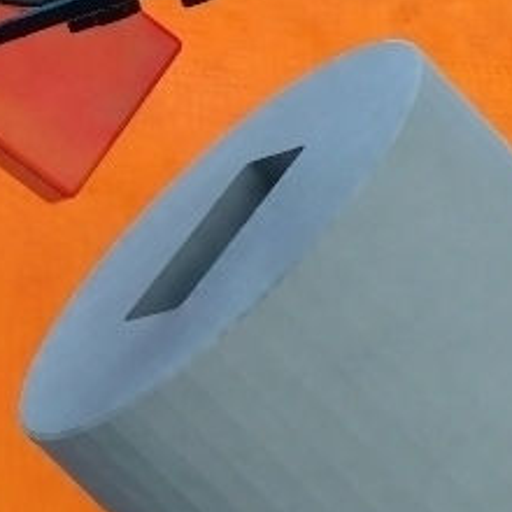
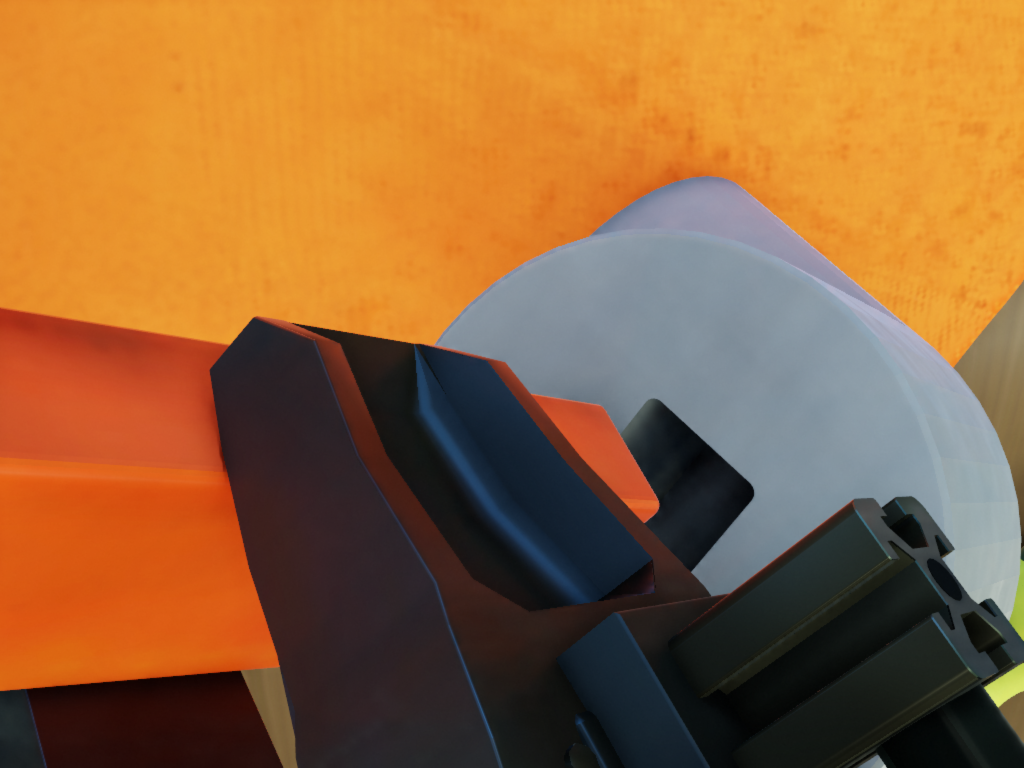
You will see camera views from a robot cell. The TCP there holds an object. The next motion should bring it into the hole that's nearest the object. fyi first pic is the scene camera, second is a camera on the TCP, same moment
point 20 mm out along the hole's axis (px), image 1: [121, 140]
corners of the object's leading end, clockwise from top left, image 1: [165, 53], [188, 42], [73, 202], [52, 208]
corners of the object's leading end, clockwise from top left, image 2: [444, 549], [605, 401], [668, 507], [494, 652]

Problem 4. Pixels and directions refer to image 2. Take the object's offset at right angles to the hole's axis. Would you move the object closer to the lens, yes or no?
No

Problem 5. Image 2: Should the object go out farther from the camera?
Yes
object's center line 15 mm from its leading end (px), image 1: [39, 65]
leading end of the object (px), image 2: [548, 529]
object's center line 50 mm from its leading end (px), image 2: [179, 518]

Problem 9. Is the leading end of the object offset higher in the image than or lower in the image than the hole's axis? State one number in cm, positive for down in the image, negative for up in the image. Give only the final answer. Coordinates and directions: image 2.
-0.2
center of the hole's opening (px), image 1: [213, 233]

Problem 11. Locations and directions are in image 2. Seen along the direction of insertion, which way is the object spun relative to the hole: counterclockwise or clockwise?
It's spun clockwise.

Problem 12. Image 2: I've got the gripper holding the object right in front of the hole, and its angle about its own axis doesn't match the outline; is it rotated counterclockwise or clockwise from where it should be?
It's rotated 12.6° clockwise from where it should be.
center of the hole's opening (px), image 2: [623, 539]
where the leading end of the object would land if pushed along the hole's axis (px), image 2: [628, 525]

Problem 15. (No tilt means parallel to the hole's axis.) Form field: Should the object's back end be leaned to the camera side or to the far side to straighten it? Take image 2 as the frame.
The back end should be leaned 9.2° to the camera side.

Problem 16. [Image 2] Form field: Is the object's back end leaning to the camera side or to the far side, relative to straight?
The back end leans 9.2° to the far side.

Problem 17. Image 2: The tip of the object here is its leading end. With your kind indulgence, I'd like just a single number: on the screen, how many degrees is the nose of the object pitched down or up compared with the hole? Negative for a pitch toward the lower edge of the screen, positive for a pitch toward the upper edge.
-2.9°

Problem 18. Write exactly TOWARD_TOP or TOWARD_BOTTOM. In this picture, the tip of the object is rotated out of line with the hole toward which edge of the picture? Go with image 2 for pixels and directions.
TOWARD_BOTTOM
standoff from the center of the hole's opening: 2.1 cm
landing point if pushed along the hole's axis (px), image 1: [218, 225]
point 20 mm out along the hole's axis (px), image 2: [549, 545]
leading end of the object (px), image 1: [119, 126]

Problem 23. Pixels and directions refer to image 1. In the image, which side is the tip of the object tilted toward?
Right
